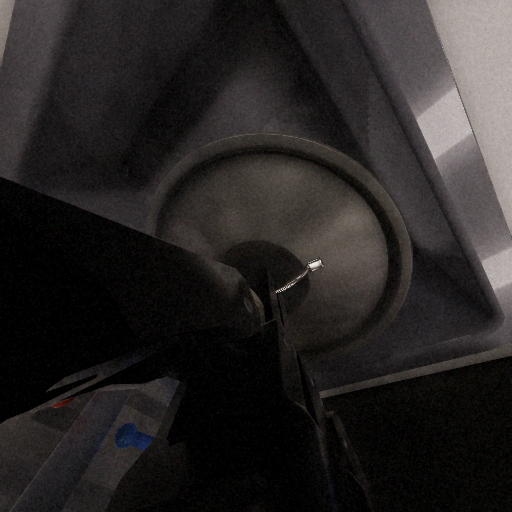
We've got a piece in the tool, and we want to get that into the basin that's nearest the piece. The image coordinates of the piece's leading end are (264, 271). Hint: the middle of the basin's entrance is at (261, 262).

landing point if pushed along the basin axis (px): (265, 263)

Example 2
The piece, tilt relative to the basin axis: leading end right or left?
right

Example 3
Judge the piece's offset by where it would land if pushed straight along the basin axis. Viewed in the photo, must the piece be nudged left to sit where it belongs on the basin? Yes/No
Yes

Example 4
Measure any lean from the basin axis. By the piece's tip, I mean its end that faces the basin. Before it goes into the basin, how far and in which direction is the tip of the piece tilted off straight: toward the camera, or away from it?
2° away from the camera
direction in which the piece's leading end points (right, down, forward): [0.24, -0.49, 0.84]
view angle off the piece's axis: 36 deg
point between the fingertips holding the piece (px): (254, 290)
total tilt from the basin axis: 6 deg
